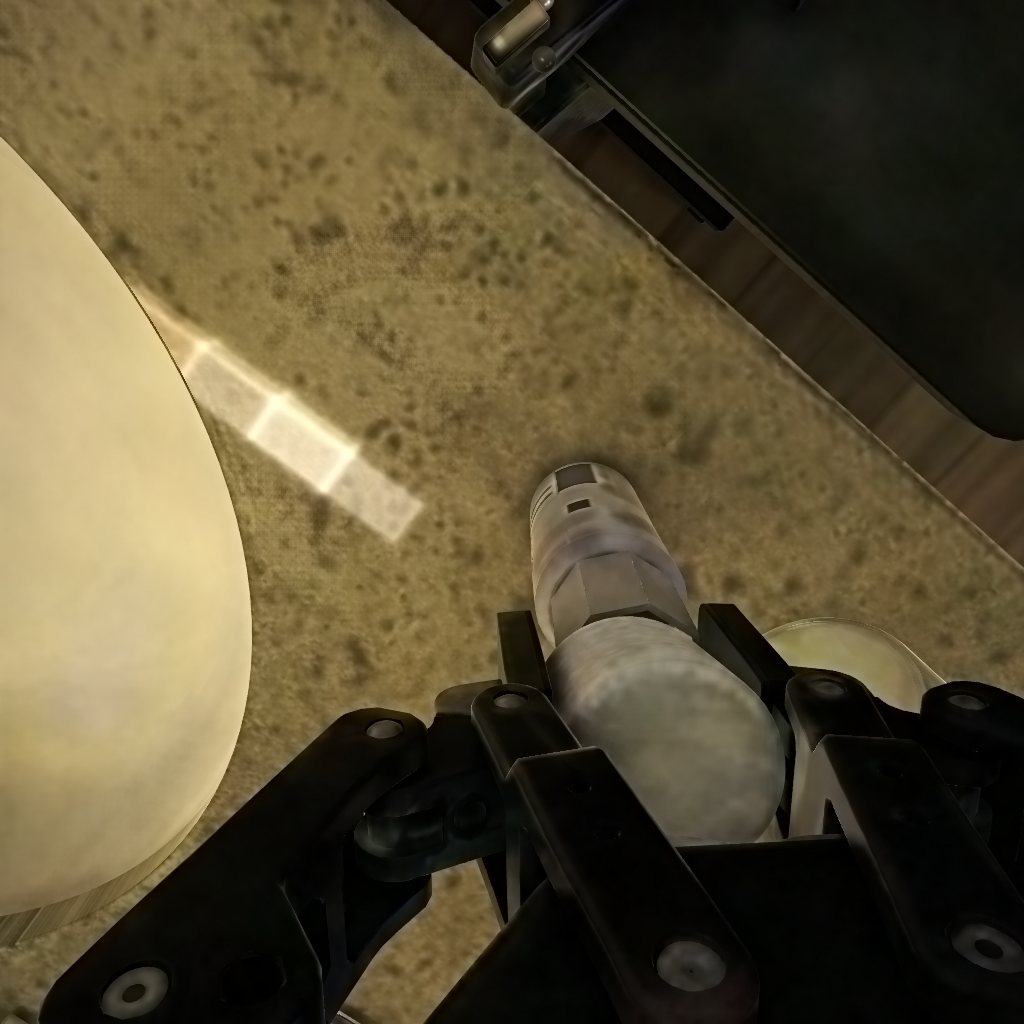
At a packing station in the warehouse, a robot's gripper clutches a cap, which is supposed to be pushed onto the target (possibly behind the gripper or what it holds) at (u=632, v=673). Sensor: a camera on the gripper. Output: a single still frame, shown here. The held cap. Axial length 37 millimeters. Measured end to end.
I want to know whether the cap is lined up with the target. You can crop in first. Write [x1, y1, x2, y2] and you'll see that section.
[410, 520, 800, 910]
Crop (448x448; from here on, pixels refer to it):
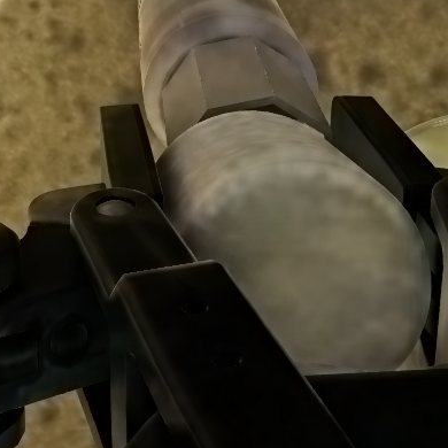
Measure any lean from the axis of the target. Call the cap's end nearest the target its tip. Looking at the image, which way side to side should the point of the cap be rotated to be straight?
Right
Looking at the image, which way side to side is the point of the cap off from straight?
Left
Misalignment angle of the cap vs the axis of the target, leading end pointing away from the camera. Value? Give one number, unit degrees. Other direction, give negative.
+11
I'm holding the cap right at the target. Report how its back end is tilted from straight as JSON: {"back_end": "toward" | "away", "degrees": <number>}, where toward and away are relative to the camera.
{"back_end": "toward", "degrees": 11}
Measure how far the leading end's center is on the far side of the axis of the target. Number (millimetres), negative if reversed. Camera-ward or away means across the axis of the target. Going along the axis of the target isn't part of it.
+2.4
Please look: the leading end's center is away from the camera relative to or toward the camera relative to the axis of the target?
Away
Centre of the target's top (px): (255, 176)
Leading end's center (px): (246, 210)
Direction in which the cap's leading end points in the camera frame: [-0.05, -0.05, 1.00]
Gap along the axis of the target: 6.0 mm
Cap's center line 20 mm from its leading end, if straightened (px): (263, 277)
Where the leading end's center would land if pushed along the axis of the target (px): (242, 193)
